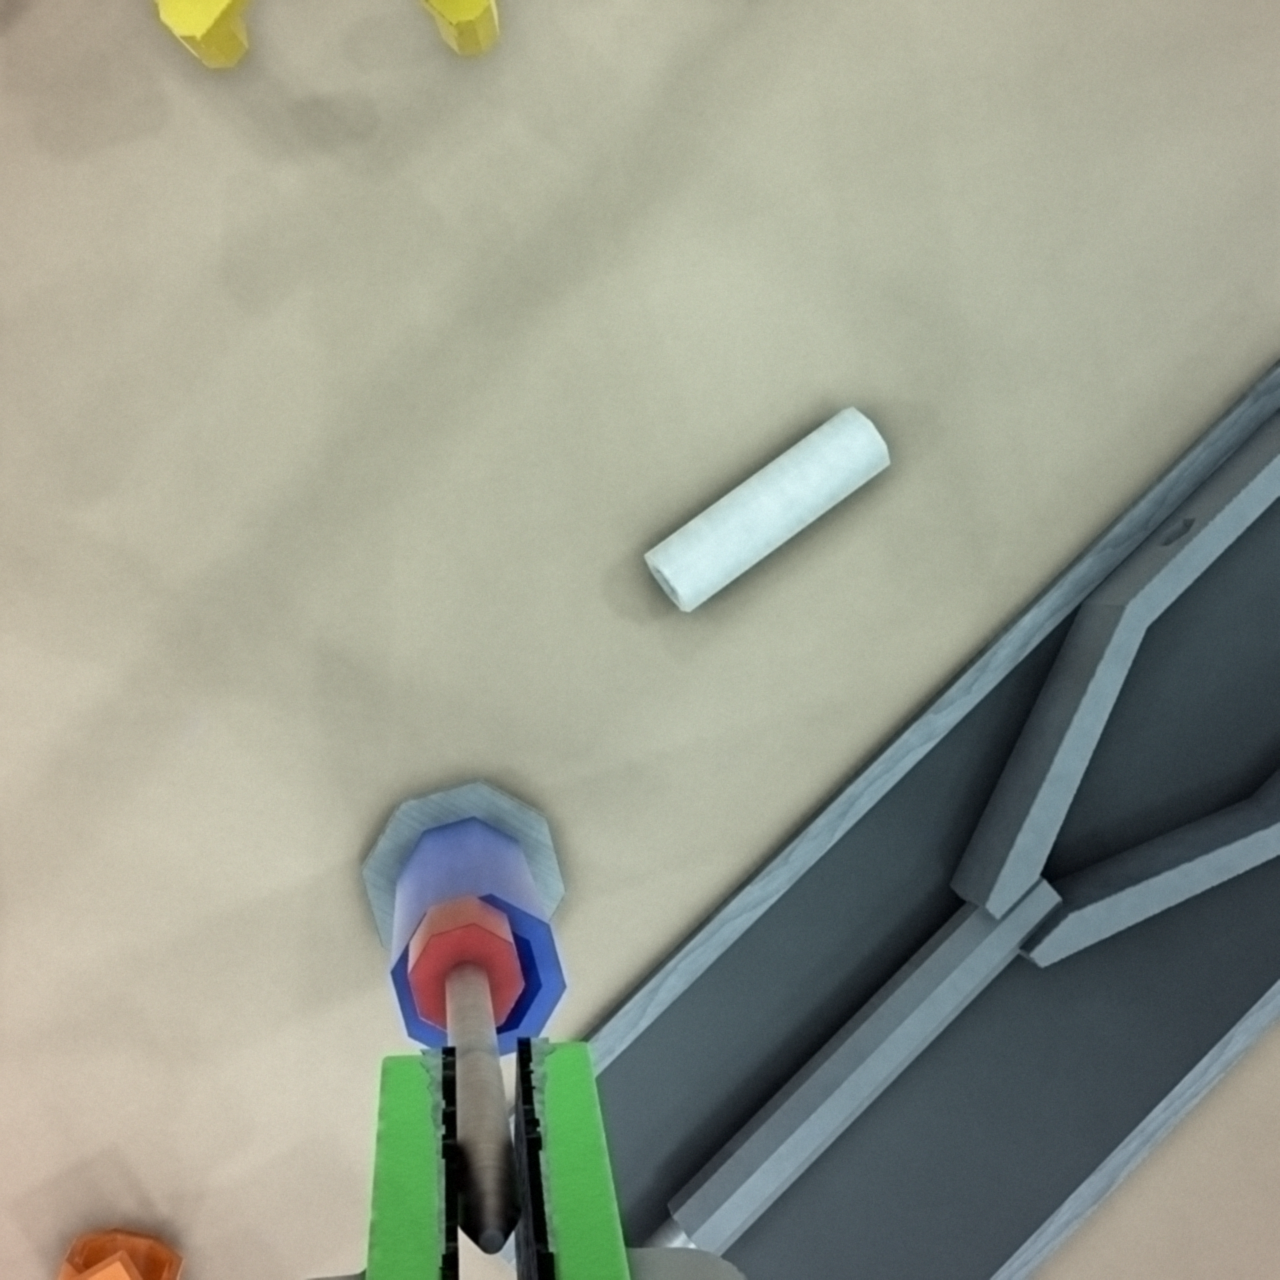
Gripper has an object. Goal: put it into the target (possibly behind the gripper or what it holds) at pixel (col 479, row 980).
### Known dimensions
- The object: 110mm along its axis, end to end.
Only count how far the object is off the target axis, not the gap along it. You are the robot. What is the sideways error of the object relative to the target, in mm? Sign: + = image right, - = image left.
-2 mm

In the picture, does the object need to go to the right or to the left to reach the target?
It needs to go to the right.

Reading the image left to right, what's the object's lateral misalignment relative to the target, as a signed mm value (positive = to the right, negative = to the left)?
-2 mm

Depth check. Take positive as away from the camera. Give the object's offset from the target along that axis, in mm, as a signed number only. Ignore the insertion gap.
-7

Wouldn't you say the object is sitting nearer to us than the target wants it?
Yes

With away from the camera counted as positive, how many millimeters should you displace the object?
7 mm
